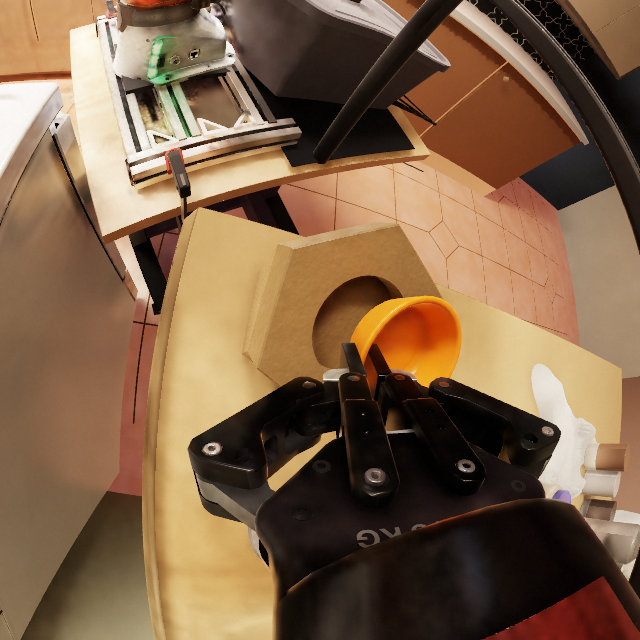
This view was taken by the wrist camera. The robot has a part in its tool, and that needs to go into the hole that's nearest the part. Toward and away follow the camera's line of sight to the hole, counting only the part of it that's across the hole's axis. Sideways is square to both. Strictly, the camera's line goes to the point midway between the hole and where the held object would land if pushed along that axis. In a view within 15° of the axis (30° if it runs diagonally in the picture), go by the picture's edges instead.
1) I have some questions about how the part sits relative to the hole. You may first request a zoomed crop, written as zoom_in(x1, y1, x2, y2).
zoom_in(260, 230, 480, 450)
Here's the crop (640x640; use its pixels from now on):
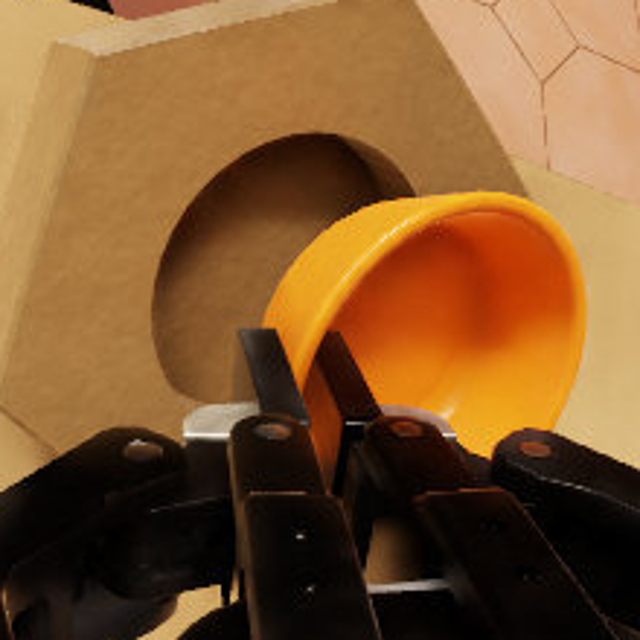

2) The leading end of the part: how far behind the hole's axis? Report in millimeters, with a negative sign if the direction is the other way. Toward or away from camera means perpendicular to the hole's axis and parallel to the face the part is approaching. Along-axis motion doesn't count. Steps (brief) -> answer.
Leading end at (374, 333), hole at (301, 292)
Gap along the axis ≈ 18.1 mm
Pushed straight in, it lands at (329, 305)
Its miss has a component of 31.1 px away from the viewer
Scale that way ≈ 3.4 px/mm
Offset = 31.1 / 3.4 = 9.1 mm
So: +9.1

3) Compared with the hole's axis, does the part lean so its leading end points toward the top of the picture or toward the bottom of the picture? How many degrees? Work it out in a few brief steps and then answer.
Leading end at (374, 333)
20 mm back along its center line: (430, 370)
If it were straight, that would be at (430, 369)
The difference has a component of 1.5 px toward the bottom of the picture
At about 4.99 px/mm, that's 1.5 / 4.99 = 0.3 mm
Its tail end leans asin(0.3 / 20) = 1° that way, so its leading end points toward the top of the picture
So: up, 1 degree

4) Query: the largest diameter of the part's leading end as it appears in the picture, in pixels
274 px

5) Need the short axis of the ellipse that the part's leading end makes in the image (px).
200 px

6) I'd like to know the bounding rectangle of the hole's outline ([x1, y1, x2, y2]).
[152, 133, 428, 436]
